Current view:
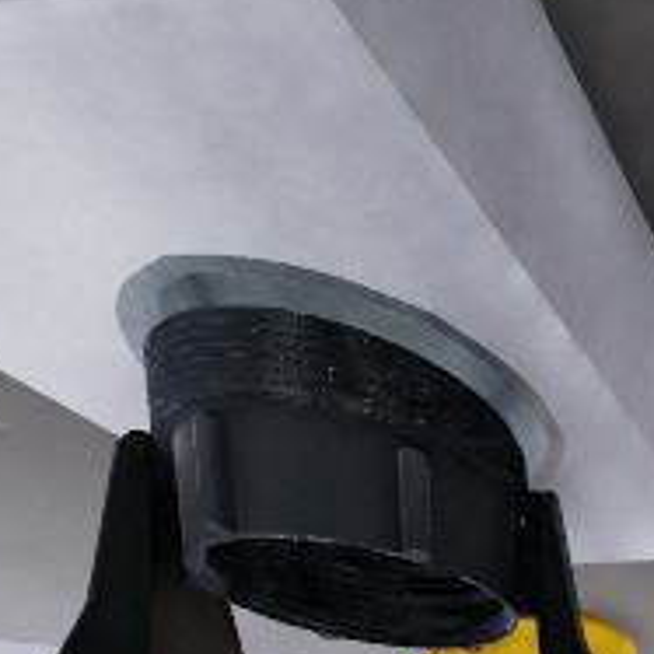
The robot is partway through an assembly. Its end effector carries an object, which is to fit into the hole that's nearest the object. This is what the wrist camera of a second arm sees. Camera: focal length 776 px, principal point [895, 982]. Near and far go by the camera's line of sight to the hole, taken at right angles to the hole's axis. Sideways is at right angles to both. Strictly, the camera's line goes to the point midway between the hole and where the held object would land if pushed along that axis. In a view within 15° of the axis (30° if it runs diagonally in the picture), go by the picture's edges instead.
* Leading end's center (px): [354, 419]
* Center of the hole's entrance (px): [368, 406]
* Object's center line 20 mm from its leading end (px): [361, 533]
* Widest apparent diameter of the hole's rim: 425 px
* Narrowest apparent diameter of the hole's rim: 171 px
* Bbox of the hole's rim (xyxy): [145, 272, 548, 493]
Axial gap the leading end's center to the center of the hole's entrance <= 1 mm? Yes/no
Yes
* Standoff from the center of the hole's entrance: 0.7 mm
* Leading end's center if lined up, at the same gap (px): [369, 409]
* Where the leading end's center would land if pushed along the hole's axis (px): [353, 416]
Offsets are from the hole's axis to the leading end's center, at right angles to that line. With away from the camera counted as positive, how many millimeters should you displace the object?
-4.9 mm
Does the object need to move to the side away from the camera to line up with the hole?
No
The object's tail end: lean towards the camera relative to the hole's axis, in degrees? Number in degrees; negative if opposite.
1
